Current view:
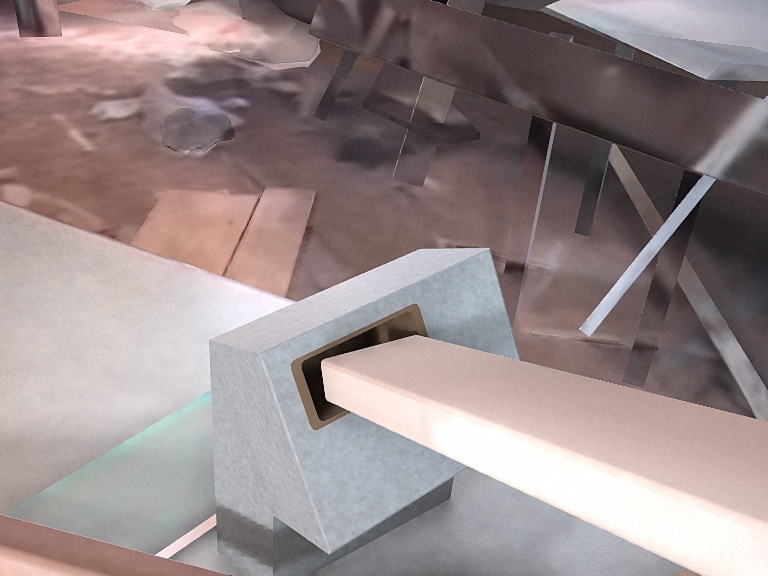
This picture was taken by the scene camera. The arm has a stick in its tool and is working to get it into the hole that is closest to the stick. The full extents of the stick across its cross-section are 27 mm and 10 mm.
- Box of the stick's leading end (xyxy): [320, 333, 424, 402]
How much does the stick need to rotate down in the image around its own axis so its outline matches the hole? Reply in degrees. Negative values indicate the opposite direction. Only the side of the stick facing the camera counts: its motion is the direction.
+10.0
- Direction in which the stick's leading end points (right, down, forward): [-0.51, -0.08, 0.86]
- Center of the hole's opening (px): [367, 364]
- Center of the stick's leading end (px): [374, 367]
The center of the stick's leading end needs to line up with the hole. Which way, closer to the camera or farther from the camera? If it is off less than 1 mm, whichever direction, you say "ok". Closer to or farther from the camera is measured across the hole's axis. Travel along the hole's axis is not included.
ok
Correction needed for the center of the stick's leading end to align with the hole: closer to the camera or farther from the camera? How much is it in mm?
0 mm
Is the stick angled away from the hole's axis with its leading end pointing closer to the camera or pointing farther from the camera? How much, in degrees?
0.6 degrees farther
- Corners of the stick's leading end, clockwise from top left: [320, 360], [419, 333], [424, 373], [326, 402]
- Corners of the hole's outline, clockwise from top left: [299, 362], [411, 309], [428, 366], [320, 423]
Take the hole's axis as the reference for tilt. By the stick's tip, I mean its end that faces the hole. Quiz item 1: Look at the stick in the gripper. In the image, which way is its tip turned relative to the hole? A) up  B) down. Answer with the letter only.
A
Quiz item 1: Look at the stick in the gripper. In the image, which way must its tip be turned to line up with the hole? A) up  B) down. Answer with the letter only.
B
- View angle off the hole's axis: 31.4 degrees
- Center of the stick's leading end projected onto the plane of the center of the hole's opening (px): [368, 365]
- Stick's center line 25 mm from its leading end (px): [433, 387]
